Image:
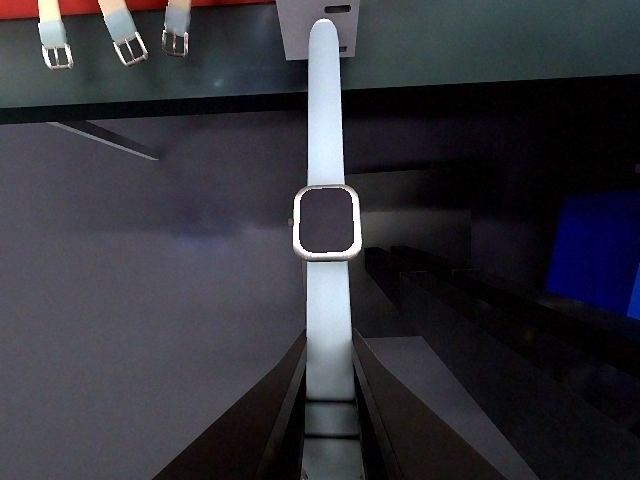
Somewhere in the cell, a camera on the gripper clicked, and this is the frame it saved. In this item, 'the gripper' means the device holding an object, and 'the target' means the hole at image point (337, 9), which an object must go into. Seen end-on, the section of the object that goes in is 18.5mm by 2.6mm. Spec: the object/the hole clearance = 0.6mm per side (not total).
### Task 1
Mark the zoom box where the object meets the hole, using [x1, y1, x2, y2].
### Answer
[280, 0, 390, 110]
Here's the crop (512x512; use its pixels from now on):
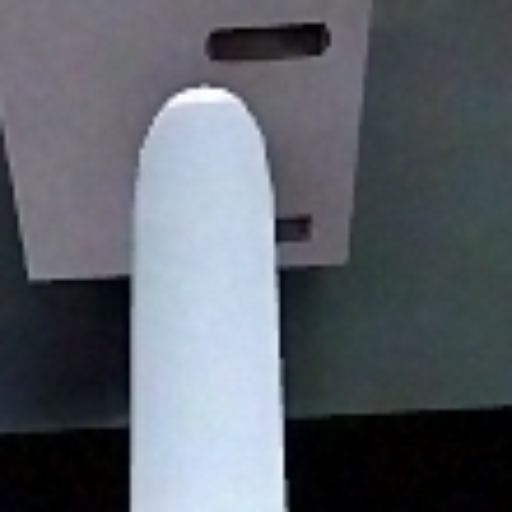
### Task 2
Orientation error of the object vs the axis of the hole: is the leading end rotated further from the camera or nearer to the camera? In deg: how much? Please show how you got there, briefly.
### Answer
Leading end at (201, 97)
50 mm back along its center line: (206, 344)
If it were straight, that would be at (203, 315)
The difference has a component of 29.1 px further from the camera
At about 8.06 px/mm, that's 29.1 / 8.06 = 3.6 mm
Its rear end leans asin(3.6 / 50) = 4° that way, so its leading end points nearer to the camera
Answer: nearer, 4°
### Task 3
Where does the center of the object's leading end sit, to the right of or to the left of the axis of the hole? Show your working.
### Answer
Leading end at (201, 97), hole at (267, 43)
Gap along the axis ≈ 13.0 mm
Pushed straight in, it lands at (200, 48)
Its miss has a component of 67.7 px to the left
Scale that way ≈ 6.36 px/mm
Offset = 67.7 / 6.36 = 10.6 mm
Answer: left
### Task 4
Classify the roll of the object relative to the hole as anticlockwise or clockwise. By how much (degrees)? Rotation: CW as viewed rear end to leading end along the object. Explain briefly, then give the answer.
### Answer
Across its leading end, its midline runs from (173, 100) to (229, 94)
Matched to the hole, that would run from (173, 99) to (229, 95)
So it's rolled about 1° anticlockwise
Answer: anticlockwise, 1°
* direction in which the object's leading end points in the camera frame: [-0.01, -0.97, 0.25]
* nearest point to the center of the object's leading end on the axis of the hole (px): (270, 93)
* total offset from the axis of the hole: 10.6 mm
